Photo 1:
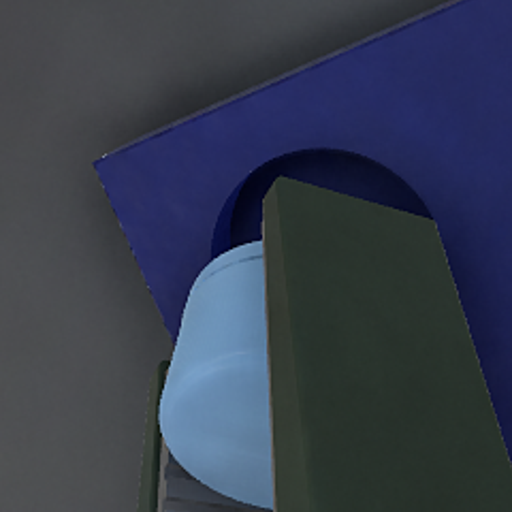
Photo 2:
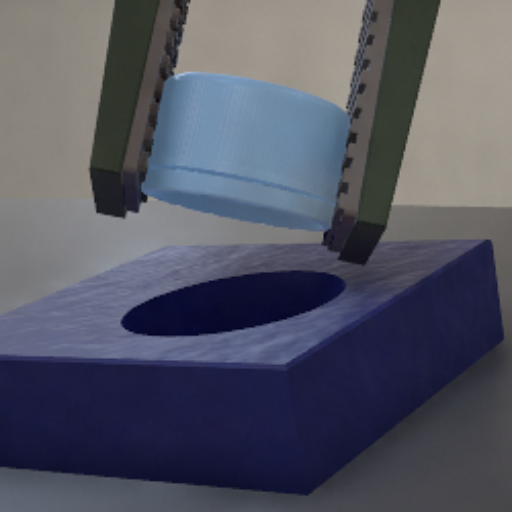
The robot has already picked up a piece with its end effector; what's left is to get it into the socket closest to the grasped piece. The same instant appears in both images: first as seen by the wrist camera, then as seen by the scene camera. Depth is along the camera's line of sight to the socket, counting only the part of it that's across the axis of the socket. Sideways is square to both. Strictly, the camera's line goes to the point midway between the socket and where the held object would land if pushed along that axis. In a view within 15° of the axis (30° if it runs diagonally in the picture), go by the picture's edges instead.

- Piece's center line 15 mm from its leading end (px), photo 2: (254, 120)
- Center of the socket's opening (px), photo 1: (325, 265)
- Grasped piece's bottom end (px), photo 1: (299, 320)

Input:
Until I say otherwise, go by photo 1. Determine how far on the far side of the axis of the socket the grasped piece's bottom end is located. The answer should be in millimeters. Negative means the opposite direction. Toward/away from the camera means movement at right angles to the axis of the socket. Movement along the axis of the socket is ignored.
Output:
3
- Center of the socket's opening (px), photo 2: (234, 301)
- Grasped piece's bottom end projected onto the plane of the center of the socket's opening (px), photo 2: (252, 297)
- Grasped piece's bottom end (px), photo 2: (237, 211)

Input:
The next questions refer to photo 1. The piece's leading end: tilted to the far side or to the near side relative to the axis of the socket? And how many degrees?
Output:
Near side, 23 deg

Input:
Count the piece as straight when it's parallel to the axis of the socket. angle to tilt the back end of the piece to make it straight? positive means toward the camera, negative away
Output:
+23°
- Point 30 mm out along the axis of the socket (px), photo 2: (201, 119)

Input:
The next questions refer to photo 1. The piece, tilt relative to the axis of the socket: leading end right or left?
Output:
Left

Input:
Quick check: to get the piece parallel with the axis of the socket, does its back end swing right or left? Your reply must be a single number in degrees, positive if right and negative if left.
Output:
-13

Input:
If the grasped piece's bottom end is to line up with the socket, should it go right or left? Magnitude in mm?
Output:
0 mm
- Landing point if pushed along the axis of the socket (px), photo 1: (317, 282)
